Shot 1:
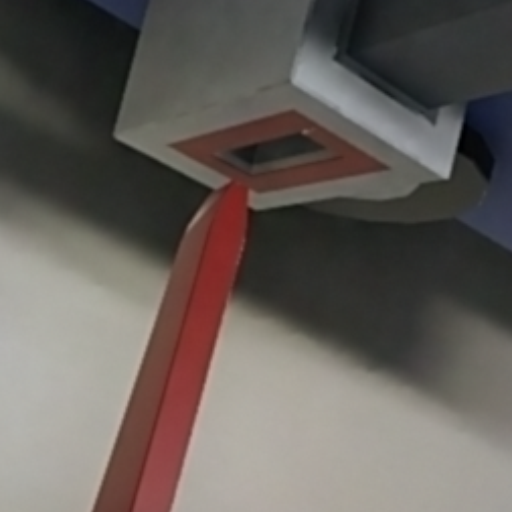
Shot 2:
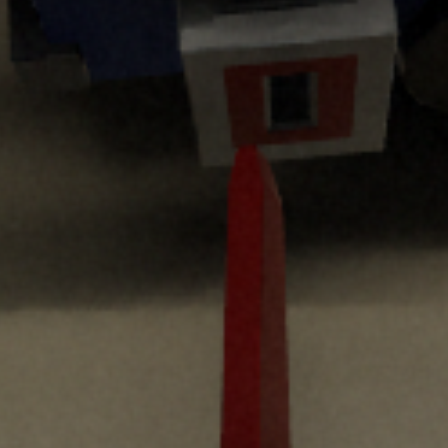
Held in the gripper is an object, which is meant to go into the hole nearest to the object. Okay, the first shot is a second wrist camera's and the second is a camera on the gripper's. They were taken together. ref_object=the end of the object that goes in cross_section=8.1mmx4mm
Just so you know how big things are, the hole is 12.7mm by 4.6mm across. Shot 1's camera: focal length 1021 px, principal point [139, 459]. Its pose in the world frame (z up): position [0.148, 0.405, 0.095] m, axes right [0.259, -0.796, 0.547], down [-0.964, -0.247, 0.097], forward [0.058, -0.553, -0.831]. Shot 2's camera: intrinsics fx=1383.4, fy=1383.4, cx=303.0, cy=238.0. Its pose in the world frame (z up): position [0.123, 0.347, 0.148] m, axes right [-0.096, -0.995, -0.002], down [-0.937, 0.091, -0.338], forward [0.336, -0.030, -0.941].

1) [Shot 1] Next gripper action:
Swing the object's back end 3° right, pivoting on its leading end. Twist it 16° clockwise, as seen from its back end. Move the object 3.6 mm right and 2.8 mm farther from the camera. Then push it straight in.
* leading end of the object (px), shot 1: [229, 190]
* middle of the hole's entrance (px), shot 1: [274, 155]
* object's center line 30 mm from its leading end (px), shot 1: [137, 469]
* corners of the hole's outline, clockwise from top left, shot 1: [217, 153], [301, 135], [336, 156], [251, 172]
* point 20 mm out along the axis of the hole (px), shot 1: [225, 338]
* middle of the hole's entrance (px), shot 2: [291, 103]
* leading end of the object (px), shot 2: [254, 154]
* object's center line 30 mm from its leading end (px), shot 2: [261, 428]
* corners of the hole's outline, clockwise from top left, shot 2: [267, 78], [314, 74], [312, 125], [269, 129]
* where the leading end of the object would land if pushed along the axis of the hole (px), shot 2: [249, 106]
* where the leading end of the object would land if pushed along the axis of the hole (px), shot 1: [244, 136]
